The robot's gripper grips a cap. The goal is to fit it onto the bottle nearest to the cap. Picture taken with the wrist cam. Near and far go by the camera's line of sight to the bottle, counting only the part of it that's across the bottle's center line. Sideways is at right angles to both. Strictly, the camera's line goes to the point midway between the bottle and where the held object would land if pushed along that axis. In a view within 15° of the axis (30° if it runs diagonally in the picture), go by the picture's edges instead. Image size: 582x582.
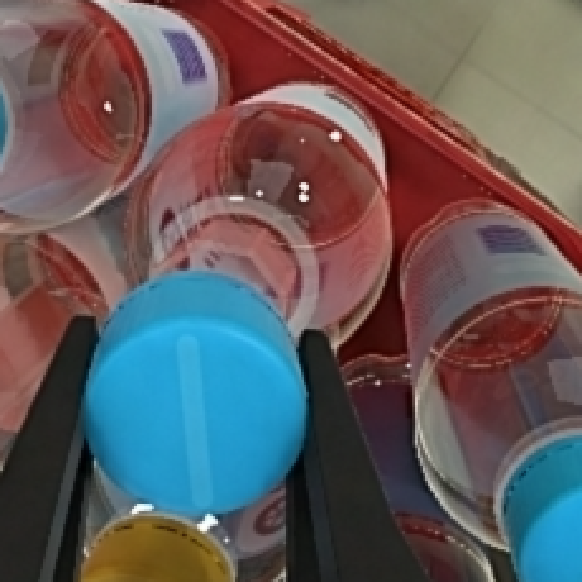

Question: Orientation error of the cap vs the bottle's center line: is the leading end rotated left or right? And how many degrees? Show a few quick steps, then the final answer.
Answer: Leading end at [195, 366]
20 mm back along its center line: [195, 423]
If it were straight, that would be at [165, 420]
The difference has a component of 27.3 px right
At about 7.94 px/mm, that's 27.3 / 7.94 = 3.4 mm
Its rear end leans asin(3.4 / 20) = 10° that way, so its leading end points left
So: Left, 10°
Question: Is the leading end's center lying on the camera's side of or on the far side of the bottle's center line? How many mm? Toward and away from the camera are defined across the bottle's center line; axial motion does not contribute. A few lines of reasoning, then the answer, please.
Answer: Leading end at [195, 366], bottle at [215, 309]
Gap along the axis ≈ 16.6 mm
Pushed straight on, it lands at [215, 332]
Its miss has a component of 20.1 px away from the camera
Scale that way ≈ 5.69 px/mm
Offset = 20.1 / 5.69 = 3.5 mm
So: Far side, 3.5 mm
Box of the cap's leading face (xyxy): [95, 271, 296, 455]
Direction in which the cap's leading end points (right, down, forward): [-0.05, -0.05, 1.00]
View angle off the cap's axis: 21°
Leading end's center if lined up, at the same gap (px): [196, 341]
